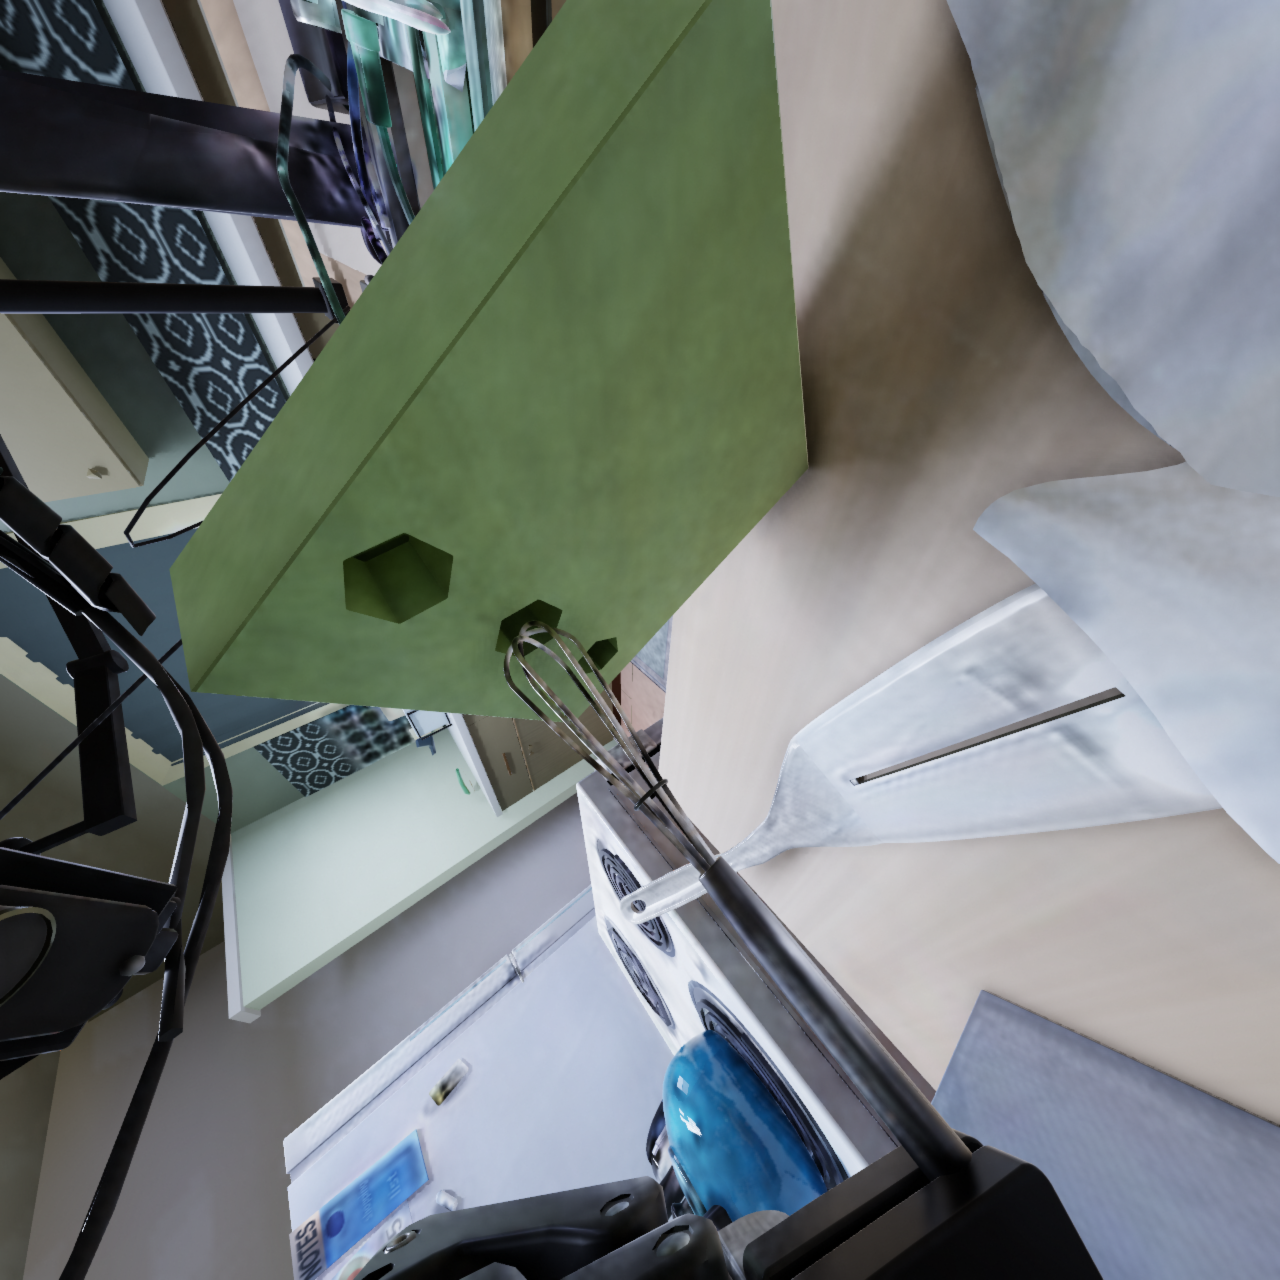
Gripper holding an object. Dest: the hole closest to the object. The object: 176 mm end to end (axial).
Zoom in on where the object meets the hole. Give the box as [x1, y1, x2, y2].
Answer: [340, 500, 700, 860]
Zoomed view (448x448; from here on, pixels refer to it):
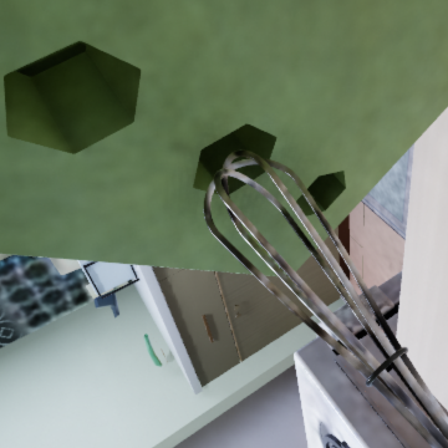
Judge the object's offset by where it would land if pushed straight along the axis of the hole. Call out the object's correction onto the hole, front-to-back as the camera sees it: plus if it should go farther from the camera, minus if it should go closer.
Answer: +6 mm
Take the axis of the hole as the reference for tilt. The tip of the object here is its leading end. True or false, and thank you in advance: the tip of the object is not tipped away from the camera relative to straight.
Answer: True
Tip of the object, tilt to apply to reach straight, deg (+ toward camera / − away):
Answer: -4°
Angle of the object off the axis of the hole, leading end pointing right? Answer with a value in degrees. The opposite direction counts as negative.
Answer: -1
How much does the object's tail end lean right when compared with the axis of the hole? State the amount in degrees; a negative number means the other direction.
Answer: +1
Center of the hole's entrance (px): (236, 161)
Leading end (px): (224, 164)
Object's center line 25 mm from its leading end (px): (300, 259)
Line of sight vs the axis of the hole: 52°
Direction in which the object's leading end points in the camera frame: [-0.64, -0.67, 0.38]
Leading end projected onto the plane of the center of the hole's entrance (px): (216, 153)
